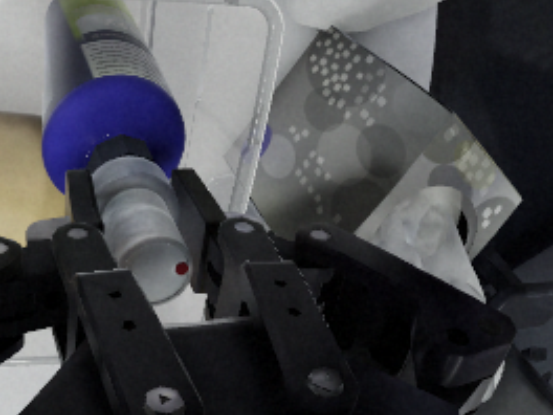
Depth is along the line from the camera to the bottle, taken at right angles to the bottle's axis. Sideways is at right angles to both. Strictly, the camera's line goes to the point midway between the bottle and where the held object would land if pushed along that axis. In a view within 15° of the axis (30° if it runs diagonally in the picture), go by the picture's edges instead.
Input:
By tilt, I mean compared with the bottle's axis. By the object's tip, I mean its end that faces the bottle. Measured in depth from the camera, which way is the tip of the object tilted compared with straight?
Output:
Away from the camera
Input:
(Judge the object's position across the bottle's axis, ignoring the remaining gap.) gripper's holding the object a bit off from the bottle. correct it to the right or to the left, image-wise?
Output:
to the right
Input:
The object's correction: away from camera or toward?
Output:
Toward the camera.
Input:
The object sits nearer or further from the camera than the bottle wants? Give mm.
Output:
Further, 1.9 mm.
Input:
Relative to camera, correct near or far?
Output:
Near
